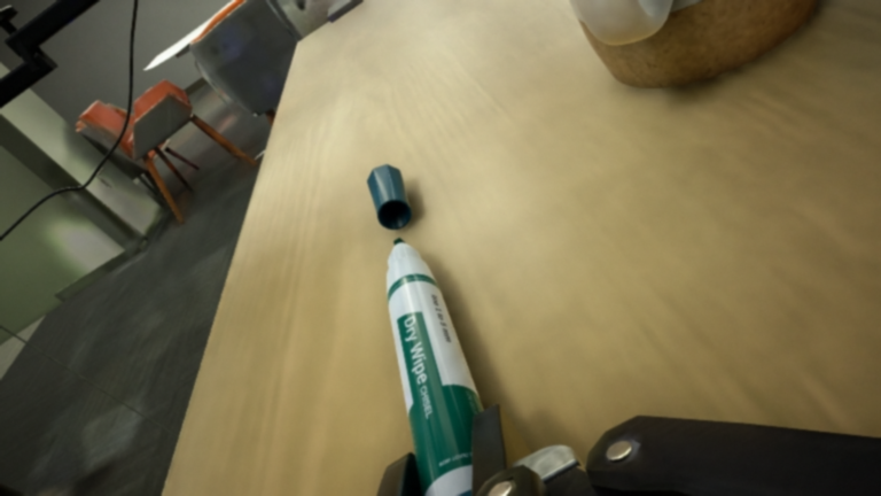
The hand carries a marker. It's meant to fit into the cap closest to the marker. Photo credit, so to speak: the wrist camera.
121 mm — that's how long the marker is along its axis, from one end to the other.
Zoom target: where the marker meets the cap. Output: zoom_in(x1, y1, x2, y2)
zoom_in(320, 180, 440, 300)
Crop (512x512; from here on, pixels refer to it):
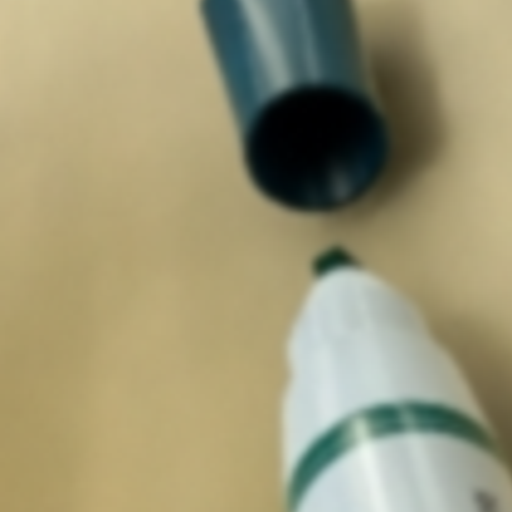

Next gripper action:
It's lined up and straight, so guide it straight in.

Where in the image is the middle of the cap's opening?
(316, 148)

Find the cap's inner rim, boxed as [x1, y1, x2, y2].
[251, 88, 381, 206]

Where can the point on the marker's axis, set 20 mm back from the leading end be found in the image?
(372, 381)

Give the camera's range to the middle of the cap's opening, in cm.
22.8 cm

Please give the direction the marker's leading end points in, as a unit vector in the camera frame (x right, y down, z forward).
[-0.20, -0.50, 0.84]

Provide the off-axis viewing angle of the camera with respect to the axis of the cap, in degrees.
28

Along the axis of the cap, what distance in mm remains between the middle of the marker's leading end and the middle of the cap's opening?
19.3 mm

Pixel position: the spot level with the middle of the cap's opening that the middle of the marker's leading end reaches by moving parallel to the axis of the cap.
(314, 165)

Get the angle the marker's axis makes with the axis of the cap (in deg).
0
